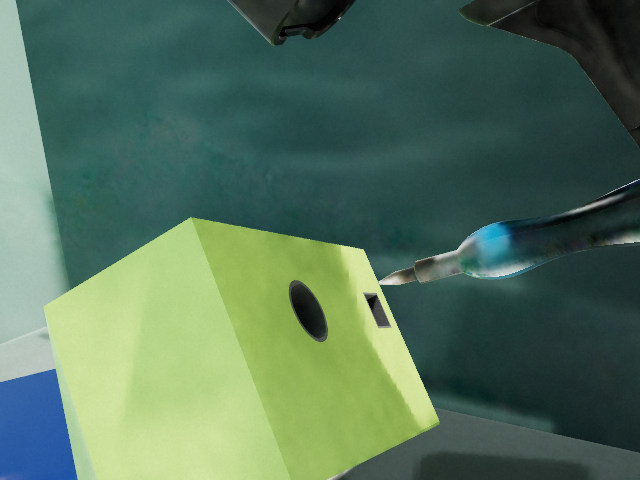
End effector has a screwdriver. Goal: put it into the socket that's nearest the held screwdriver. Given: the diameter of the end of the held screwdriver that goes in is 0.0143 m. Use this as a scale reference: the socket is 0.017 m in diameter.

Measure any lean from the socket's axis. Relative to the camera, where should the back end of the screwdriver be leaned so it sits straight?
Away from the camera

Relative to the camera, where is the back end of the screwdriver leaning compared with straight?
Toward the camera

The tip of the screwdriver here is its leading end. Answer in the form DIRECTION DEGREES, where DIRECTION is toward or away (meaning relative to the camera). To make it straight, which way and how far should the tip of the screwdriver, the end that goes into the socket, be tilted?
toward 1.7

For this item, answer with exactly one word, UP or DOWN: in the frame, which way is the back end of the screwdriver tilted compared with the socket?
DOWN

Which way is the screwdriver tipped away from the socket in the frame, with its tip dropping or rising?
rising

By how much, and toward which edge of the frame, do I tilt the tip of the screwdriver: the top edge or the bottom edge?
11.5° toward the bottom edge

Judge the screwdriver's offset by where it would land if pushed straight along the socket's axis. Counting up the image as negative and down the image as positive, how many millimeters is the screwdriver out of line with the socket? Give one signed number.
+2 mm

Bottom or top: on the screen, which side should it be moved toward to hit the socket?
top

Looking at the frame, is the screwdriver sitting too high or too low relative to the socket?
Too low
